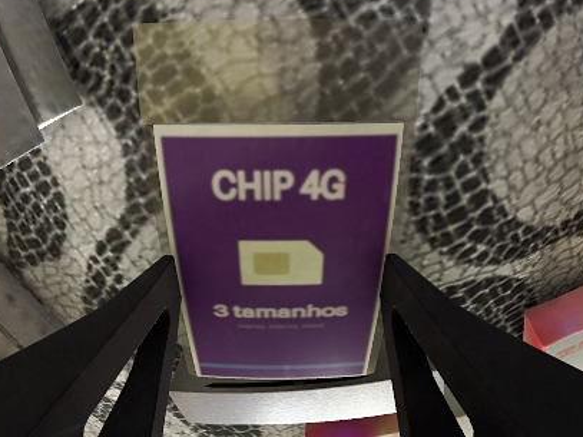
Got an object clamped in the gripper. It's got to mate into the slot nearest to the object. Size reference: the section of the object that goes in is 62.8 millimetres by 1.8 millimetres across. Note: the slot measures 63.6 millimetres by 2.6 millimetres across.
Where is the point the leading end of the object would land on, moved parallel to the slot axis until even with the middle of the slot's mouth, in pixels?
(291, 401)
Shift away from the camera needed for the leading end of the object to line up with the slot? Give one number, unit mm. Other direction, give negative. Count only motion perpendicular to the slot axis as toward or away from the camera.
9.5
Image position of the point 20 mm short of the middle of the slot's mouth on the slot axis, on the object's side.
(270, 351)
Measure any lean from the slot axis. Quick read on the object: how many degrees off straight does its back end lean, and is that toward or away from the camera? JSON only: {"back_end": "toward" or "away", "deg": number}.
{"back_end": "toward", "deg": 7}
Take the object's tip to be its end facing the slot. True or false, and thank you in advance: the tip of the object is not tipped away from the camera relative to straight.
False
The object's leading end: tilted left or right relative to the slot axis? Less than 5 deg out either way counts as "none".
Left
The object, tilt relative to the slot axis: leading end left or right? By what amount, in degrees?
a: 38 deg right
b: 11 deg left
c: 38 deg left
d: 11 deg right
b
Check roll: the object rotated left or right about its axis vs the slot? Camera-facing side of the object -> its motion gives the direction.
Right
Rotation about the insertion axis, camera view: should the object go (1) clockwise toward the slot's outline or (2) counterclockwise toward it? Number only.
1
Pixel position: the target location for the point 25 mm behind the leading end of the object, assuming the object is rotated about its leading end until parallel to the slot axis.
(262, 329)
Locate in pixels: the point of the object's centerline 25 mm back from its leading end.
(280, 331)
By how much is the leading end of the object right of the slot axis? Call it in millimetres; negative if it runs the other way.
0.2
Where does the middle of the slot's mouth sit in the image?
(283, 383)
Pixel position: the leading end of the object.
(281, 377)
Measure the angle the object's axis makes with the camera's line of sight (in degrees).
35
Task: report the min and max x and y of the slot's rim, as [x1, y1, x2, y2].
[204, 374, 368, 387]
